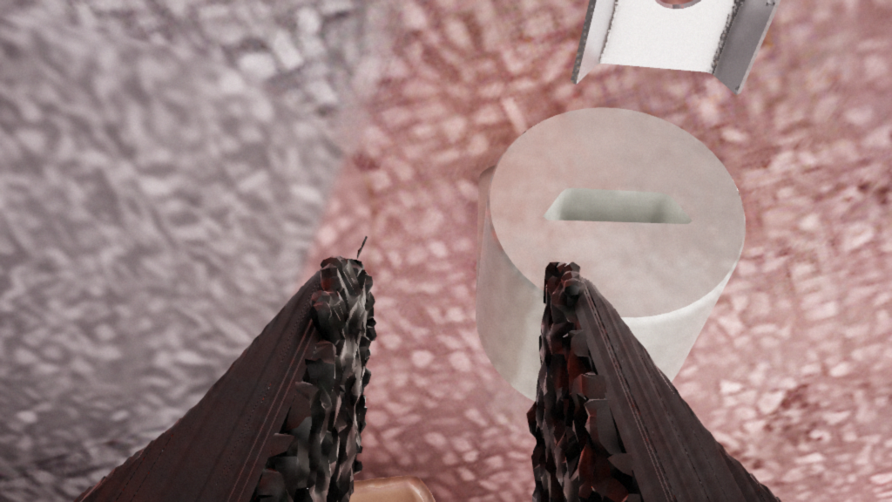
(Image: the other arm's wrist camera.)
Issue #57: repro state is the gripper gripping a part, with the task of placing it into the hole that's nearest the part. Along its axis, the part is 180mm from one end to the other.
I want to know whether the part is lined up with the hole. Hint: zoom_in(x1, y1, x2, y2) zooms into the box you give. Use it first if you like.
zoom_in(470, 0, 780, 310)
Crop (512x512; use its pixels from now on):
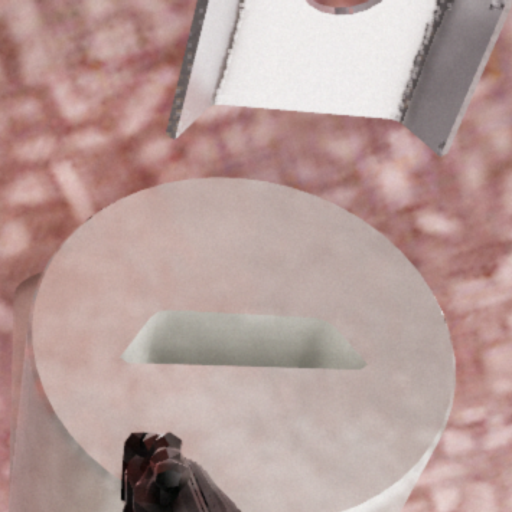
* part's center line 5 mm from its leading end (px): (320, 75)
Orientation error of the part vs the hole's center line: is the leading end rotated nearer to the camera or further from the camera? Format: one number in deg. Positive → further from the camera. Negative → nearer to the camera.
-6
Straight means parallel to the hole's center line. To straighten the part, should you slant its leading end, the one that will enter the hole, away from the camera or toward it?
away
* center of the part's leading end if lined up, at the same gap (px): (308, 122)
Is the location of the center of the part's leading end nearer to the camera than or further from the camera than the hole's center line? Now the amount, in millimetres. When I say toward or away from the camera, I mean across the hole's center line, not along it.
0.4 mm nearer
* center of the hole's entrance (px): (241, 338)
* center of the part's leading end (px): (304, 124)
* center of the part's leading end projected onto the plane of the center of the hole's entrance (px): (238, 341)
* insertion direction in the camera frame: [-0.03, 0.53, 0.85]
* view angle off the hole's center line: 36°
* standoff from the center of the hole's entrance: 29.4 mm
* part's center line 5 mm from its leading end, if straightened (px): (318, 79)
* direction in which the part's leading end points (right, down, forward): [-0.07, 0.60, 0.80]
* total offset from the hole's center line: 0.5 mm
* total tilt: 6°
